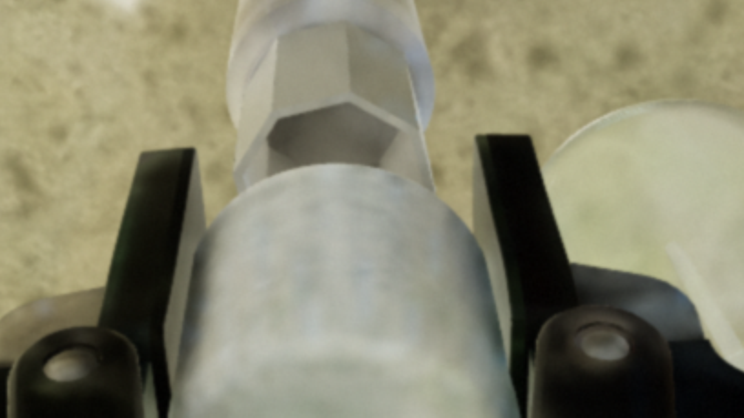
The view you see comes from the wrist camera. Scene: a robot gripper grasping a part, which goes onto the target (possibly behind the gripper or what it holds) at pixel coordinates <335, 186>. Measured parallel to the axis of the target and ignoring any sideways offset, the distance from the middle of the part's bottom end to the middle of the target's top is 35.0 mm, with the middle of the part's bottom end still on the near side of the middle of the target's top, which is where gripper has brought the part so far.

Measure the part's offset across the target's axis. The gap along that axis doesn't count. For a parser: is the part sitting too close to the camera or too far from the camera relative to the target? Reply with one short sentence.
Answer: It is too close to the camera.

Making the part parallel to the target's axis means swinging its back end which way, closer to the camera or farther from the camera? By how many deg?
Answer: closer, 1 degree

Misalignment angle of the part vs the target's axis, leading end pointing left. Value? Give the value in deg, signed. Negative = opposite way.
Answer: -1
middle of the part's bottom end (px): (339, 287)
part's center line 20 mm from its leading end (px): (338, 390)
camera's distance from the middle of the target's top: 18.6 cm
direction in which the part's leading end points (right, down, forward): [0.02, -0.34, 0.94]
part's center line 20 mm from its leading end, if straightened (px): (342, 387)
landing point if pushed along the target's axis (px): (334, 162)
